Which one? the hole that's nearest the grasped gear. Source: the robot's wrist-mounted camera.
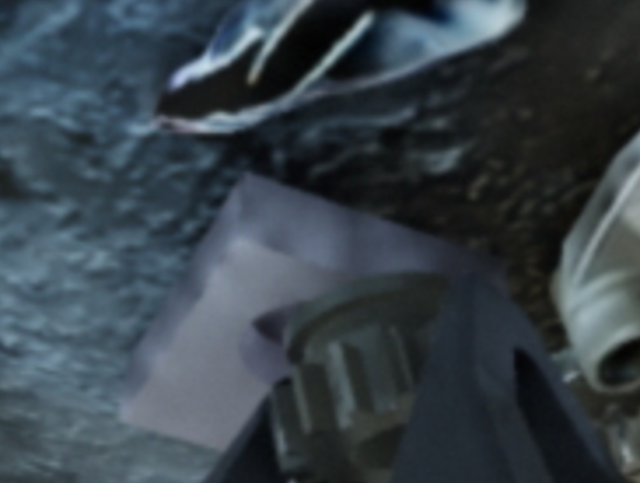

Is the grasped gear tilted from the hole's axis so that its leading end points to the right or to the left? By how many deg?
12° left

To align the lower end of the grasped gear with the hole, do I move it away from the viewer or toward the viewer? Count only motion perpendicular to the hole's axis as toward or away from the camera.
away

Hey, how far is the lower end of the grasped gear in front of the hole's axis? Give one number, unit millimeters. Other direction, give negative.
22

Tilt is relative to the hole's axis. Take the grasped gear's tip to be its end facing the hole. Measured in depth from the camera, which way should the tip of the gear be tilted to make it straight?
Away from the camera

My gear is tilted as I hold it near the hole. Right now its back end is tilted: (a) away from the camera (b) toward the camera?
a
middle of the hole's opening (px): (324, 352)
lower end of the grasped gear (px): (376, 322)
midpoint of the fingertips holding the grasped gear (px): (395, 347)
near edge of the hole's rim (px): (323, 300)
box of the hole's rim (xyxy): [239, 301, 409, 398]
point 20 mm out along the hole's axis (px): (322, 446)
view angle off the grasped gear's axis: 62°
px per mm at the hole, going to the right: 5.5
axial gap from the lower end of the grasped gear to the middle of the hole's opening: 10 mm
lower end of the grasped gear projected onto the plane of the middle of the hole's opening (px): (375, 275)
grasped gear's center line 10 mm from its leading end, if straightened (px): (377, 373)
